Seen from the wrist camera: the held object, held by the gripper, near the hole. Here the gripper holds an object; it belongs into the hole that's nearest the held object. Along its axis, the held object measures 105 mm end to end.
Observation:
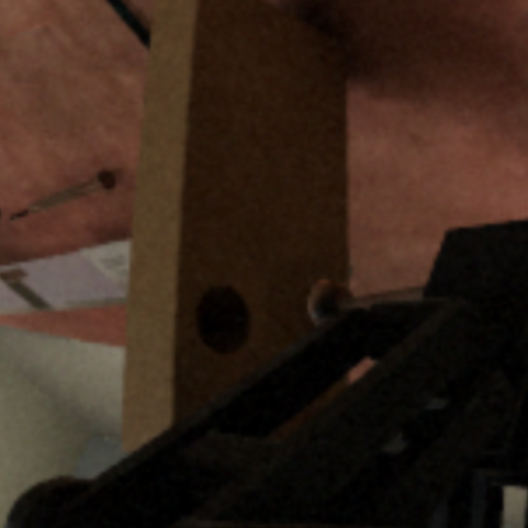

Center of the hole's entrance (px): [223, 319]
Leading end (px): [321, 307]
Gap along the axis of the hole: 17.8 mm
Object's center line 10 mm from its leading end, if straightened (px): [364, 302]
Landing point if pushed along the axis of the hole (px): [254, 316]
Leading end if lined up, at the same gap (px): [290, 311]

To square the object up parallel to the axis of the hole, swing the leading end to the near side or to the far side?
Far side

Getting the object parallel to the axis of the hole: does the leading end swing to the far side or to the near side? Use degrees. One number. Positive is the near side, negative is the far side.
-5

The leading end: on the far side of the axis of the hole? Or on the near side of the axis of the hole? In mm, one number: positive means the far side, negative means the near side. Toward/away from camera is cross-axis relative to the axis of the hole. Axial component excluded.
7.7

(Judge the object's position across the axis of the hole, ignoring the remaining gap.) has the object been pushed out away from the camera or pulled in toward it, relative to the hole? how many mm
pushed out away from the camera, 7.7 mm
